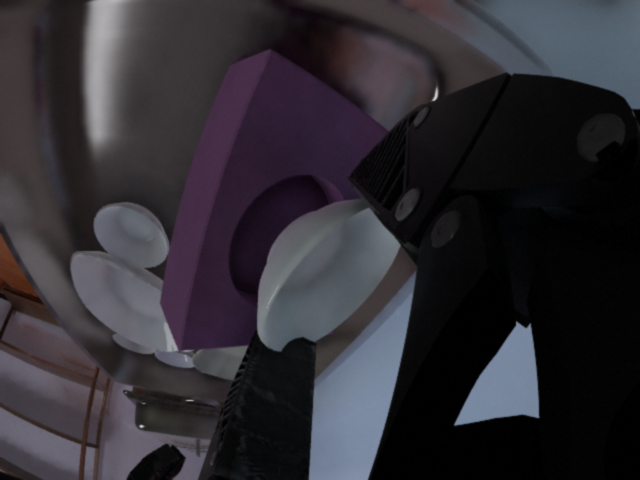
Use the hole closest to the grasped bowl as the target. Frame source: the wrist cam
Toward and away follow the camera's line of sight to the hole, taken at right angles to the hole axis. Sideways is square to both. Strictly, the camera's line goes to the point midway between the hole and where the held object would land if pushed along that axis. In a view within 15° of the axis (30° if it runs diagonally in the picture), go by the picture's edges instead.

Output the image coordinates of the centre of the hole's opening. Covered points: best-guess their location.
(297, 247)
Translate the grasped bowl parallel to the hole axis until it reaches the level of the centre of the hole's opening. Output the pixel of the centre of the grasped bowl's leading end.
(294, 242)
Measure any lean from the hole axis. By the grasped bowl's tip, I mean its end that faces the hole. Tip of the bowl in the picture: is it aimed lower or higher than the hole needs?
higher
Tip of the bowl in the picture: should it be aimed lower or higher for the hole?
lower
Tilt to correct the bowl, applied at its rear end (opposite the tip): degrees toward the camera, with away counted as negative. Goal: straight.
12.5°
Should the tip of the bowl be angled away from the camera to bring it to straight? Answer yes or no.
yes
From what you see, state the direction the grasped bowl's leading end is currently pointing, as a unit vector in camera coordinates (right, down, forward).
[-0.65, -0.56, 0.51]
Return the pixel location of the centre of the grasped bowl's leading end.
(303, 248)
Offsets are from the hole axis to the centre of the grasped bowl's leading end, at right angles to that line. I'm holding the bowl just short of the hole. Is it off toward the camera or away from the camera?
It's off toward the camera.
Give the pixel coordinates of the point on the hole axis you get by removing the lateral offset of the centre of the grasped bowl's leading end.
(305, 253)
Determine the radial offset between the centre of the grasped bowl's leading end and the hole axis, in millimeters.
3
